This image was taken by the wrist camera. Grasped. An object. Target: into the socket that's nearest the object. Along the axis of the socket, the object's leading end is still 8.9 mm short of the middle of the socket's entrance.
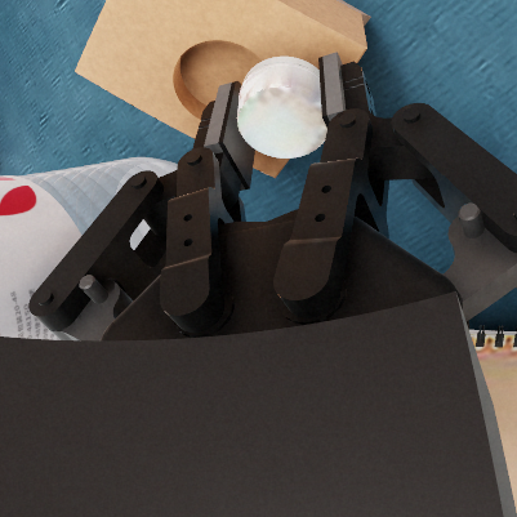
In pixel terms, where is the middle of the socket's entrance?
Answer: (222, 85)
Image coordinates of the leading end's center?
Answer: (285, 93)
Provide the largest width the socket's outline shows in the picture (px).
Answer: 101 px
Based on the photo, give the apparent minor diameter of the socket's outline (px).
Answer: 84 px
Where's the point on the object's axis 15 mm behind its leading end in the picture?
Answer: (283, 117)
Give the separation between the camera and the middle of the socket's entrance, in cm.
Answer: 21.6 cm
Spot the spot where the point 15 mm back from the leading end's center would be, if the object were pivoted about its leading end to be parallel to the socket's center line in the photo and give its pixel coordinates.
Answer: (283, 115)
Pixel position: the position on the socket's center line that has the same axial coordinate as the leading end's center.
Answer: (218, 96)
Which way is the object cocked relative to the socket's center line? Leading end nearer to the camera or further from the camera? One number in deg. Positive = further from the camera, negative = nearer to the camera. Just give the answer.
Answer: -2
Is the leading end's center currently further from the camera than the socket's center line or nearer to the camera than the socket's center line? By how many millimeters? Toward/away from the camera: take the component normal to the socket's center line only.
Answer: Nearer, 8.0 mm
